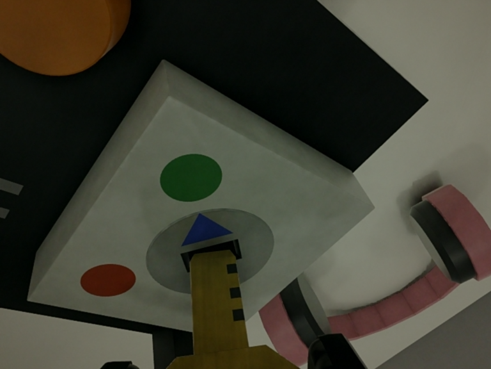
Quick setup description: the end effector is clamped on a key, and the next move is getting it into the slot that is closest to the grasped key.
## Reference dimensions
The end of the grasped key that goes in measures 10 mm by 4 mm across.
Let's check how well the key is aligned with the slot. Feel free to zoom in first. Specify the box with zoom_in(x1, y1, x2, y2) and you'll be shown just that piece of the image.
zoom_in(130, 179, 320, 369)
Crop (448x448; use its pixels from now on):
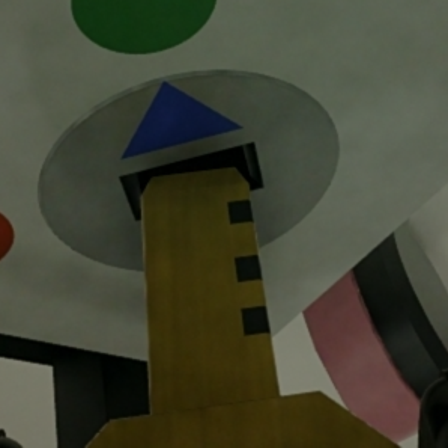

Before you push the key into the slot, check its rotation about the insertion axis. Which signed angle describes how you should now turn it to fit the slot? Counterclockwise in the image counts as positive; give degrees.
+6°

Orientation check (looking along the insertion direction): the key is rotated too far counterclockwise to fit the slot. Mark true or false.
False

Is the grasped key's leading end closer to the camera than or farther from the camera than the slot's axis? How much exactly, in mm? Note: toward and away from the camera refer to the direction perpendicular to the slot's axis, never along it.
Closer, 3 mm

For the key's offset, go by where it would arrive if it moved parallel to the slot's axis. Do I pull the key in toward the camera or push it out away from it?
Push it out away from the camera, 3 mm.

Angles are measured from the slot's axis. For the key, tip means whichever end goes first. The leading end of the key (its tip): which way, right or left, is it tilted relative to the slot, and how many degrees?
Right, 5°

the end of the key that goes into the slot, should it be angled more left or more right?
left

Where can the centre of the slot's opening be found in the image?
[193, 182]

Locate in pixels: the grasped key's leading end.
[193, 177]

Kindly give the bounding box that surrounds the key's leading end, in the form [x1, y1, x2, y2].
[145, 161, 241, 192]

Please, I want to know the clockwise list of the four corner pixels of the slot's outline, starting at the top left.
[126, 179], [248, 147], [257, 185], [140, 215]

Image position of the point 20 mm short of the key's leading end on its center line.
[212, 370]

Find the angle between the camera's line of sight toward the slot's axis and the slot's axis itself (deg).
52°

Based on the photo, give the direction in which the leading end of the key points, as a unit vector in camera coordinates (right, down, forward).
[-0.14, -0.65, 0.75]

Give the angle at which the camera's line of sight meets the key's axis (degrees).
50°

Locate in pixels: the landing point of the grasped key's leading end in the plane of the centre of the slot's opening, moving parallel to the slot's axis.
[191, 165]

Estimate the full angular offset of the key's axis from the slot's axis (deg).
5°
